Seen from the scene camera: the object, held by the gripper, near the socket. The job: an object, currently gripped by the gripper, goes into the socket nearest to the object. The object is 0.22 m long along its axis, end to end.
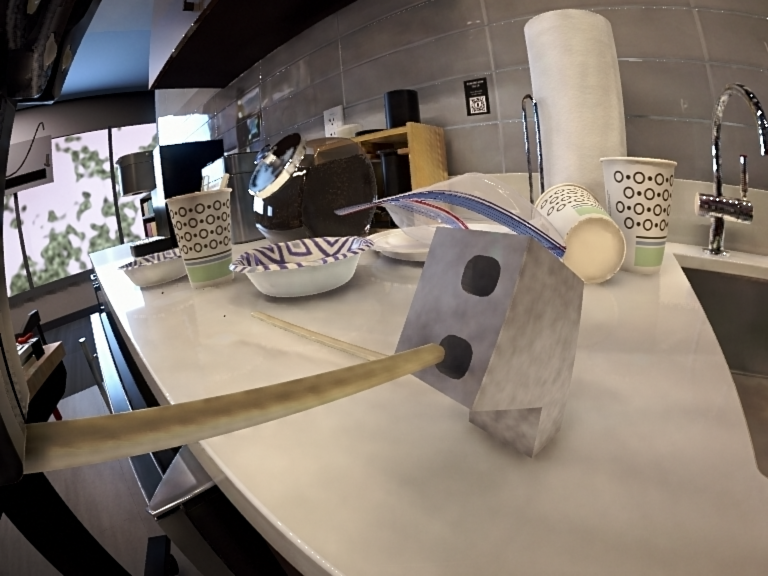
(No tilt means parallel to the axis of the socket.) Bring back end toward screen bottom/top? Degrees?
Toward screen top, 16°
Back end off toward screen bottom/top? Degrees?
Toward screen bottom, 16°
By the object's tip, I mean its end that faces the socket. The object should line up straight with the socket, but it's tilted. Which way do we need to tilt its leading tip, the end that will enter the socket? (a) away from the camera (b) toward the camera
b
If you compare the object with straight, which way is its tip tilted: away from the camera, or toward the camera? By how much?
Away from the camera, 11 degrees
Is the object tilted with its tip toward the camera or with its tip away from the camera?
It's tilted 11° with its tip away from the camera.
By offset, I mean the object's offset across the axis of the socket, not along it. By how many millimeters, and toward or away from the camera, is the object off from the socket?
3.6 mm away from the camera.
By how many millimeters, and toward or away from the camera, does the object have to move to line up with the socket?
3.6 mm toward the camera.
